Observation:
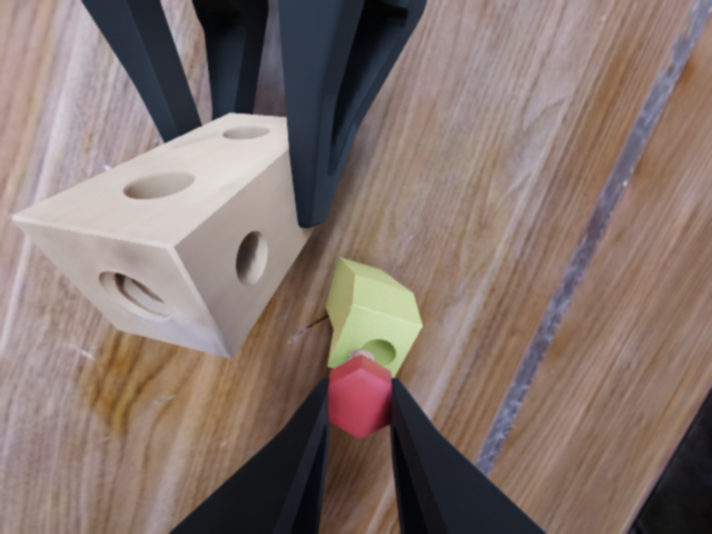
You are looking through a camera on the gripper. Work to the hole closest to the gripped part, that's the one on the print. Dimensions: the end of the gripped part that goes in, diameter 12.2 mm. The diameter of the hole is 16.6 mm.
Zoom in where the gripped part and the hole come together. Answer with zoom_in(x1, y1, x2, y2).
zoom_in(260, 280, 450, 470)
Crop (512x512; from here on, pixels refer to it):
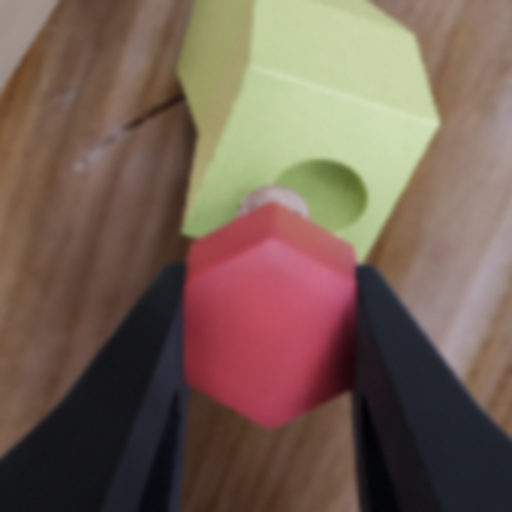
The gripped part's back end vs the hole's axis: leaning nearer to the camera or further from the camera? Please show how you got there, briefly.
Leading end at (273, 217)
30 mm back along its center line: (271, 321)
If it were straight, that would be at (269, 381)
The difference has a component of 50.0 px nearer to the camera
At about 5.33 px/mm, that's 50.0 / 5.33 = 9.4 mm
Its back end leans asin(9.4 / 30) = 18° that way, so its leading end points further from the camera
Final answer: Nearer
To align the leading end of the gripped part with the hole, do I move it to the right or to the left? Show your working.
Leading end at (273, 217), hole at (319, 197)
Gap along the axis ≈ 4.4 mm
Pushed straight in, it lands at (273, 198)
Its miss has a component of 45.2 px to the left
Scale that way ≈ 5.82 px/mm
Offset = 45.2 / 5.82 = 7.8 mm
Final answer: Right
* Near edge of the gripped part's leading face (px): (272, 182)
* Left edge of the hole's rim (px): (270, 197)
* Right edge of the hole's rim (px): (367, 197)
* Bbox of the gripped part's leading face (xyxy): [237, 182, 309, 251]
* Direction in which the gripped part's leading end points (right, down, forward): [0.03, -0.12, 0.99]
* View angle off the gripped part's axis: 25°
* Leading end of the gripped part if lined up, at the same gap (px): (319, 216)
